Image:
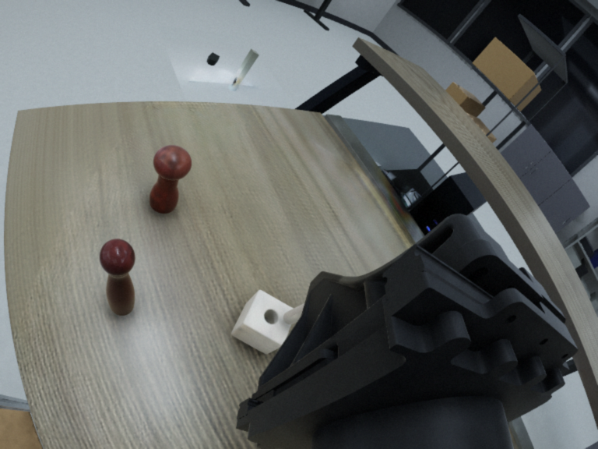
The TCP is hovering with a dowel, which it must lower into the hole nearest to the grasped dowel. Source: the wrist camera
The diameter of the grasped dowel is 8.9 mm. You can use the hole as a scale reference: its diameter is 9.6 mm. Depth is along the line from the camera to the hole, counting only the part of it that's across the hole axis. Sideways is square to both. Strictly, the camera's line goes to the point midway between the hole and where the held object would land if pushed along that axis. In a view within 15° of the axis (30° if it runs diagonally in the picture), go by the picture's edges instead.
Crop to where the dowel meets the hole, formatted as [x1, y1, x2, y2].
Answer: [240, 290, 340, 390]
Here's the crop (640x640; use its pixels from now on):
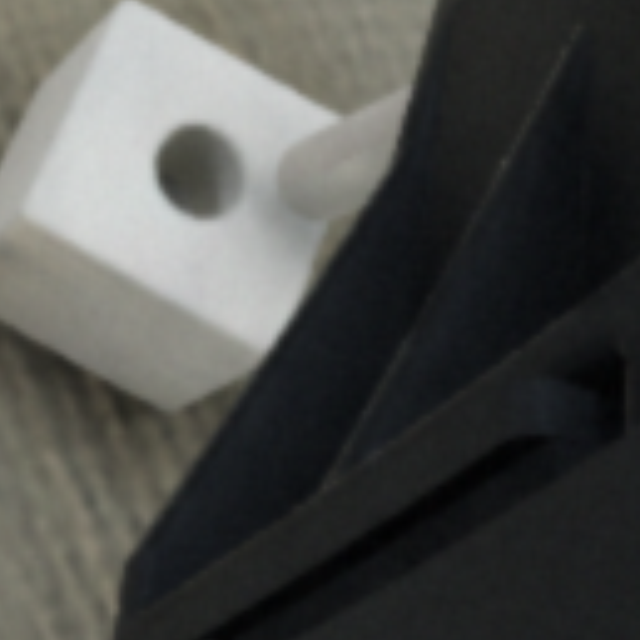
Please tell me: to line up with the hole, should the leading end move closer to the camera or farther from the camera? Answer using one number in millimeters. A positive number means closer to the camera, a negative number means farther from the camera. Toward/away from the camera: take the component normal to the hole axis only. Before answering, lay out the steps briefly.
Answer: Leading end at x=313, y=180, hole at x=203, y=170
Gap along the axis ≈ 2.9 mm
Pushed straight in, it lands at x=301, y=189
Its miss has a component of 66.6 px farther from the camera
Scale that way ≈ 8.25 px/mm
Offset = 66.6 / 8.25 = 8.1 mm
Answer: 8.1
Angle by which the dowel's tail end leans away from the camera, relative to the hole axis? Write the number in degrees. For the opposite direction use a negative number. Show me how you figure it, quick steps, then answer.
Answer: If it were straight, the dowel would be seen about 33° from end-on
It's seen about 30° from end-on
Its tail end leans 33 - 30 = 3° closer to the camera, so its leading end points farther from the camera
Answer: -3
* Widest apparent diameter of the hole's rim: 101 px
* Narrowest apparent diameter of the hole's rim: 86 px
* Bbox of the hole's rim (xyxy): [156, 123, 248, 218]
